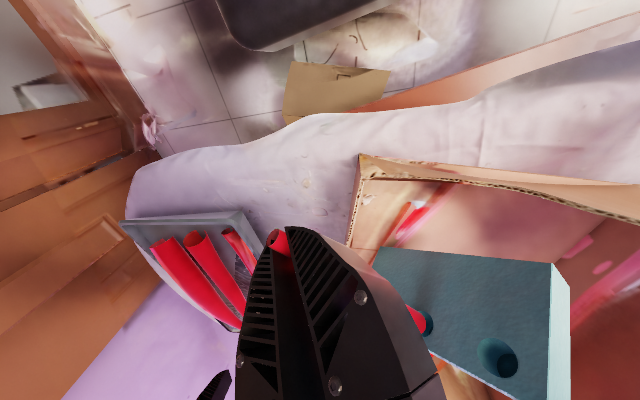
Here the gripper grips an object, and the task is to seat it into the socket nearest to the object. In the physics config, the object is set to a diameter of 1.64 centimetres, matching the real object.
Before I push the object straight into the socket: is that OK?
No. Swing the object's tail end 8° further from the camera, pivoting on its leading end. Move the object 2.2 mm toward the top of the picture and 1.9 mm nearer to the camera. Then slide it straight in.
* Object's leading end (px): (414, 322)
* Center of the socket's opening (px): (421, 323)
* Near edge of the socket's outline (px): (432, 331)
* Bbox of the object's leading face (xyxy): [404, 310, 426, 335]
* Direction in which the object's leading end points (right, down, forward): [0.69, 0.57, 0.45]
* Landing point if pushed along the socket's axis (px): (417, 324)
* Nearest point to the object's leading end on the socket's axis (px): (418, 321)
